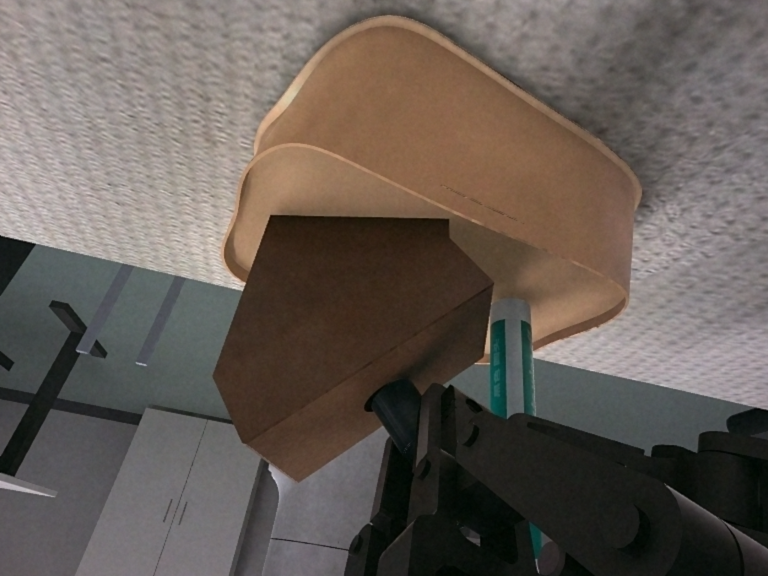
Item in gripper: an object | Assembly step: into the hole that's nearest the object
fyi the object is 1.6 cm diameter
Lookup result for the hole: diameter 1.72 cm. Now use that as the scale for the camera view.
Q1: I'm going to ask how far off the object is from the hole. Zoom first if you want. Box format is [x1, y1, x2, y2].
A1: [350, 340, 460, 450]
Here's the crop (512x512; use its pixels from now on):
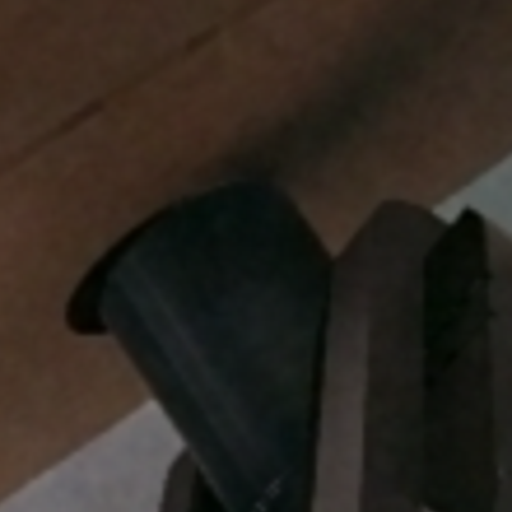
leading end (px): [194, 255]
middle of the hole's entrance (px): [166, 258]
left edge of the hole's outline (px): [69, 329]
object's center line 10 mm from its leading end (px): [269, 364]
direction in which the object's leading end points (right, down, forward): [-0.51, -0.61, 0.60]
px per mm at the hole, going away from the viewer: 4.9
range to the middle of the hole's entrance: 16.0 cm
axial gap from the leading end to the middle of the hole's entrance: 0.16 cm
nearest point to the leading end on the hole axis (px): [179, 276]
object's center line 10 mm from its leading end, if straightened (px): [273, 368]
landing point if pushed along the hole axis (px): [182, 237]
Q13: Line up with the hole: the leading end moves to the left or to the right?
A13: left
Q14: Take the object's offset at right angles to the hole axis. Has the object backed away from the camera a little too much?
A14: No
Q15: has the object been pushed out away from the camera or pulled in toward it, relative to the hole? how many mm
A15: pulled in toward the camera, 1.6 mm
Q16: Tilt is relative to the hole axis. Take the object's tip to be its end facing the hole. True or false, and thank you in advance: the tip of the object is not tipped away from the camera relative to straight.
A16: False
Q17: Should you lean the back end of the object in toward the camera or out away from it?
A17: away
